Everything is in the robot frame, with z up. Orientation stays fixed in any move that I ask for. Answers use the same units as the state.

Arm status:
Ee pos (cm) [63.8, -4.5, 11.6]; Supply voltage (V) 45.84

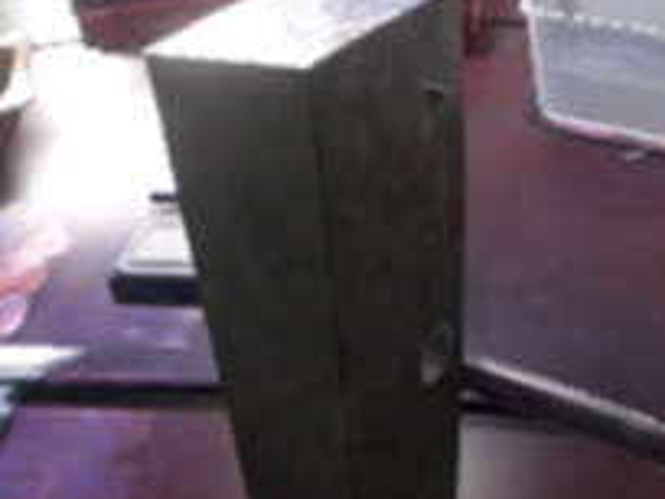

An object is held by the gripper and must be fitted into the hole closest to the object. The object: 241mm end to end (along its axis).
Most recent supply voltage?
45.84 V
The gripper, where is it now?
[63.8, -4.5, 11.6]
